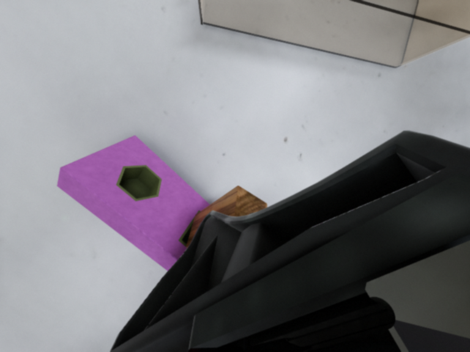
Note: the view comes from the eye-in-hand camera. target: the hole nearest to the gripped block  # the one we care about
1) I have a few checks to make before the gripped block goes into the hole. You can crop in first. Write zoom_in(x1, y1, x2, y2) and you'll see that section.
zoom_in(150, 170, 280, 300)
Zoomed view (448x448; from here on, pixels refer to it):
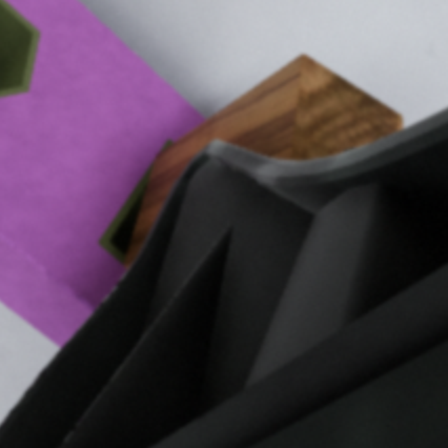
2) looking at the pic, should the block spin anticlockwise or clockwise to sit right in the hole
clockwise
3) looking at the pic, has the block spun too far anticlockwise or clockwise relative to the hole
anticlockwise
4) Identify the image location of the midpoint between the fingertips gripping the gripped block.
(283, 170)
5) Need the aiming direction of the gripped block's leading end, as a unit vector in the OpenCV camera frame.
[-0.64, 0.48, 0.60]
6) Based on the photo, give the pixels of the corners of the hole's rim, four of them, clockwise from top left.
(170, 147), (250, 220), (205, 322), (108, 241)
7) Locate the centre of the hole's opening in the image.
(187, 229)
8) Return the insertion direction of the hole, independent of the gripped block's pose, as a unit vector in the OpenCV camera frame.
[-0.66, 0.49, 0.56]
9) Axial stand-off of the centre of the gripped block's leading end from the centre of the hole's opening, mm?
1 mm
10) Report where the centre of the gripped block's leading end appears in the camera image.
(190, 228)
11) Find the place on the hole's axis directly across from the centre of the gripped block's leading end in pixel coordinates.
(190, 228)
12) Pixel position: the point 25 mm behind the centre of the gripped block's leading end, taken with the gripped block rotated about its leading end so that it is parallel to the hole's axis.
(252, 195)
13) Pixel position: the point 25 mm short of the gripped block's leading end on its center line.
(249, 198)
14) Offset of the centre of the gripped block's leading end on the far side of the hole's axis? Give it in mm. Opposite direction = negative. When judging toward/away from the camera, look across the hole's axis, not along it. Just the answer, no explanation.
0
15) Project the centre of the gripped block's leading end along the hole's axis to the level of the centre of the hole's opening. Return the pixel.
(187, 229)
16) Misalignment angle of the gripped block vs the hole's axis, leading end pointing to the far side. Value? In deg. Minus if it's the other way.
3
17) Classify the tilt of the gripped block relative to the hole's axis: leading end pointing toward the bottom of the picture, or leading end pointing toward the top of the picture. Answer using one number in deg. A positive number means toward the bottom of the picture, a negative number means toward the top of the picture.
0
